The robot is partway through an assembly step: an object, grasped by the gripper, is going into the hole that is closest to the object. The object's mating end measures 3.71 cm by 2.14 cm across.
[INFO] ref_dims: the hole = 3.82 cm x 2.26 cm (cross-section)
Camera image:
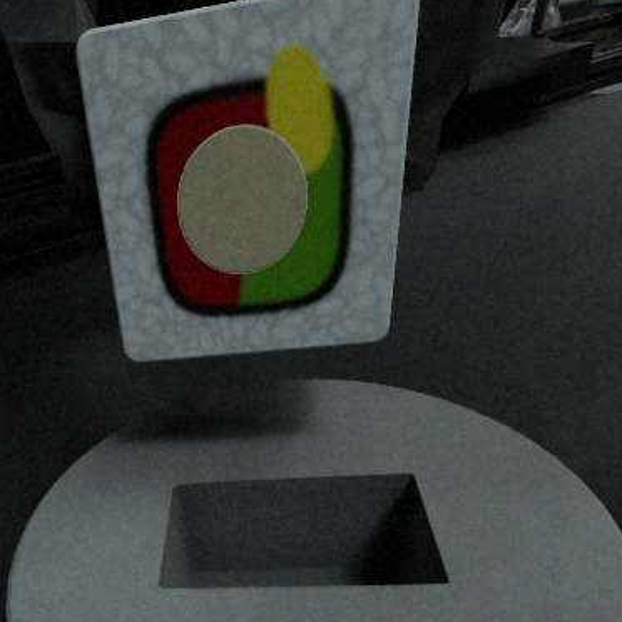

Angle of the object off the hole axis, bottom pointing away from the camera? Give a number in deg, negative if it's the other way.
-11
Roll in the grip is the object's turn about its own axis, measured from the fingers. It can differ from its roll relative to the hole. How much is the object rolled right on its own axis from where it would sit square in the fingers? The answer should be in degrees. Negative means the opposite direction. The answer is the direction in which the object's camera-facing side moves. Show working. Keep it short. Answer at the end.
Across its bottom, its midline runs from (138, 345) to (373, 324)
Square in the fingers, that would run from (139, 345) to (374, 325)
So it's rolled about 1° right
=> 1
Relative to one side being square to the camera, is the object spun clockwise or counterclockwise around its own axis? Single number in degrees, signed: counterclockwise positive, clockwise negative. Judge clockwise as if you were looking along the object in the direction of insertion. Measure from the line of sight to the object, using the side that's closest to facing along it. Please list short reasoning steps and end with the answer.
Across its bottom, its midline runs from (138, 345) to (373, 324)
Square to the camera, that would run from (138, 346) to (373, 324)
So it's rolled about 1° clockwise
=> -1
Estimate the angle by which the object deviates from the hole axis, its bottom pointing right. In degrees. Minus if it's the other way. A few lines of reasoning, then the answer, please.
Bottom at (252, 335)
30 mm back along its center line: (240, 97)
If it were straight, that would be at (240, 98)
The difference has a component of 1.0 px left
At about 8.19 px/mm, that's 1.0 / 8.19 = 0.1 mm
Its tail end leans asin(0.1 / 30) = 0° that way
=> 0
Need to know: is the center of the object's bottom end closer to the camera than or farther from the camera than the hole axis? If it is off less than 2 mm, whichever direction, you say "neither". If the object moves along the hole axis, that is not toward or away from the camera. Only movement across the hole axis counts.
farther
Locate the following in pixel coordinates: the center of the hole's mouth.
(293, 527)
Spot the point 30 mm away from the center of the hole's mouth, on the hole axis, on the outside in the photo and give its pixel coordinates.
(294, 335)
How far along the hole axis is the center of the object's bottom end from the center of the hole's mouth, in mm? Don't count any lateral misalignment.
18.9 mm
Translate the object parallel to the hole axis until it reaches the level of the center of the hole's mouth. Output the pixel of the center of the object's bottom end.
(257, 435)
